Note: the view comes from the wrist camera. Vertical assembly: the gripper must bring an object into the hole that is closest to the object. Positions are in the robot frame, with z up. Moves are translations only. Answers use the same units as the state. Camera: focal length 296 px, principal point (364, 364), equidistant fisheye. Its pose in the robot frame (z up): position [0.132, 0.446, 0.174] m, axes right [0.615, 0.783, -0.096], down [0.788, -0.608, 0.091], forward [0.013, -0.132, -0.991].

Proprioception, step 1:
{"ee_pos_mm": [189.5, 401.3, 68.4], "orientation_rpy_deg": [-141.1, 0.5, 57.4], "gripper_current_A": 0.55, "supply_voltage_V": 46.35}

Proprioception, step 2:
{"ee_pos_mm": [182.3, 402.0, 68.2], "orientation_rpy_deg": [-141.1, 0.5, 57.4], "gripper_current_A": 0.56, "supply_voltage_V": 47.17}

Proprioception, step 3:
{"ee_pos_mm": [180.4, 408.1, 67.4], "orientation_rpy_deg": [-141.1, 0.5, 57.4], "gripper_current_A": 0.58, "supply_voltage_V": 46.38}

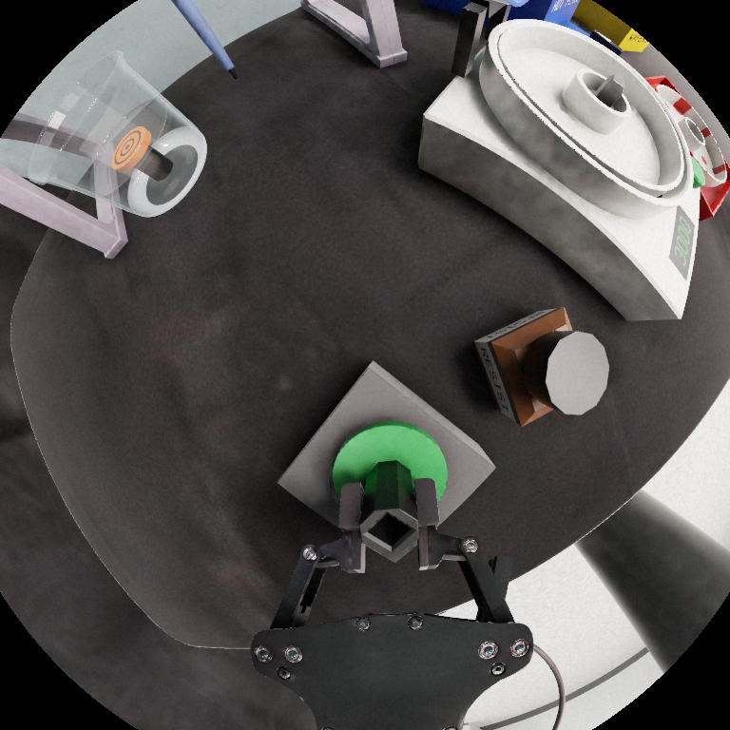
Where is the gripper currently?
[180.4, 408.1, 67.4]

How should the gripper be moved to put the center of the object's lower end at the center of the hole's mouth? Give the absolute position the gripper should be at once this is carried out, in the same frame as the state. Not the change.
[185.7, 399.9, 63.1]

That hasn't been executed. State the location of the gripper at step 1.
[189.5, 401.3, 68.4]

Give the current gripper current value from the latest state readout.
0.58 A
